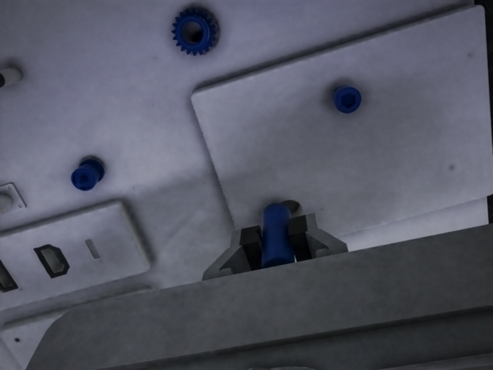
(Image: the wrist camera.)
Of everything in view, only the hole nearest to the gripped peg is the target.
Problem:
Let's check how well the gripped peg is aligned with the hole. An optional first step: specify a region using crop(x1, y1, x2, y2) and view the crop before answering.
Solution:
crop(210, 170, 320, 280)
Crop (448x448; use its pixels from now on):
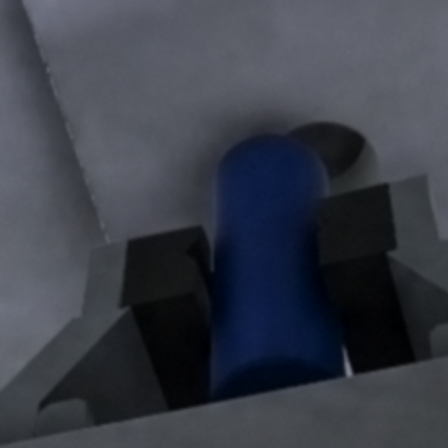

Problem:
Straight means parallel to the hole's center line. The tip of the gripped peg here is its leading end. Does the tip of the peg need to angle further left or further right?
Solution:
Further left

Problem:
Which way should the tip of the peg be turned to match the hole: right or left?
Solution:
Left

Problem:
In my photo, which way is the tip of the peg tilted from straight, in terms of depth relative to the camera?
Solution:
Toward the camera

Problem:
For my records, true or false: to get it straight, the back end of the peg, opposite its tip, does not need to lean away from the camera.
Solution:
True

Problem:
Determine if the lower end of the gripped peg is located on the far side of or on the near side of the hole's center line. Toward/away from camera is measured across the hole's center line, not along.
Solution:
near side

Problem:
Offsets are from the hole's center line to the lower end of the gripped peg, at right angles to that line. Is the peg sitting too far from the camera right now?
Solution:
No

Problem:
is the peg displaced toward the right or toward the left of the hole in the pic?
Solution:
toward the left

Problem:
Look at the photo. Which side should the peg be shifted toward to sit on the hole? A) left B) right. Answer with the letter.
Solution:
B
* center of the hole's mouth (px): (321, 175)
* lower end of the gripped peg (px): (270, 180)
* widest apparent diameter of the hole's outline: 117 px
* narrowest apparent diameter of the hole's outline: 103 px
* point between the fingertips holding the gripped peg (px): (272, 246)
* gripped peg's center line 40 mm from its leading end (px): (277, 363)
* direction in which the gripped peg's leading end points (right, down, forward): [0.05, -0.48, 0.87]
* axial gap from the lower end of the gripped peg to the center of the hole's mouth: 4.8 mm
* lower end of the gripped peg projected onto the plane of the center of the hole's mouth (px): (267, 165)
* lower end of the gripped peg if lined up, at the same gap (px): (324, 191)
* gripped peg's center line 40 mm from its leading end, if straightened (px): (299, 336)
